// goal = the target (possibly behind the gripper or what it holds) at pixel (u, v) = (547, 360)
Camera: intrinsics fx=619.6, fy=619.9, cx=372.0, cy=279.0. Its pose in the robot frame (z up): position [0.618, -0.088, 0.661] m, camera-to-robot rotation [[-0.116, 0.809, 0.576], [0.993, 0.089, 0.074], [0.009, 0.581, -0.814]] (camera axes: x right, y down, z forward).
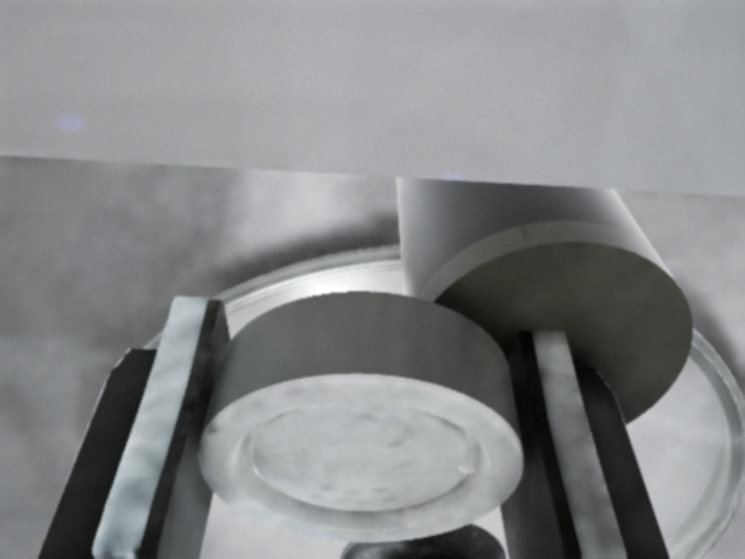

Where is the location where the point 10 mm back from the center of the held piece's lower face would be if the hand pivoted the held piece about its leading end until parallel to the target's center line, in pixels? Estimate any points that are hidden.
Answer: (364,448)
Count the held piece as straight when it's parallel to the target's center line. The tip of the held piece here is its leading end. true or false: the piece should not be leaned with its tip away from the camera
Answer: false
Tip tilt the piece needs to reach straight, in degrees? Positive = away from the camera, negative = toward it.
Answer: +8.8°
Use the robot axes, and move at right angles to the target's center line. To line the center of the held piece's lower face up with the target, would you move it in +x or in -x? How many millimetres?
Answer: 4.9 mm -x
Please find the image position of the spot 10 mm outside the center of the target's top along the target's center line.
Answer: (565,412)
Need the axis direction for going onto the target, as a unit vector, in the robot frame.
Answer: [0.00, 0.00, -1.00]
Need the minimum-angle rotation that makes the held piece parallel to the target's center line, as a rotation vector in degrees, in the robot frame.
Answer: [0, -9, 0]
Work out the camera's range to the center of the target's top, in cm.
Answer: 9.4 cm
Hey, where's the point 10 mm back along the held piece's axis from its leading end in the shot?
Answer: (362,455)
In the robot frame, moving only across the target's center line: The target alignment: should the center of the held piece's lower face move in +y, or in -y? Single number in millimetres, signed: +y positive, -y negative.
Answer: +26.1
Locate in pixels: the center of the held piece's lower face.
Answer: (364,391)
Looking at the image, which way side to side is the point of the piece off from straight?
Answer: Right
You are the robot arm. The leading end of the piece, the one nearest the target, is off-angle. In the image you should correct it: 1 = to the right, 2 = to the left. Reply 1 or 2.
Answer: 2
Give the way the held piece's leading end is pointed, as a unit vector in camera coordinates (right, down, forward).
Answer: [0.01, -0.70, 0.71]
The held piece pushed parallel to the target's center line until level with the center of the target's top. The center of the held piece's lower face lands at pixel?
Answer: (364,370)
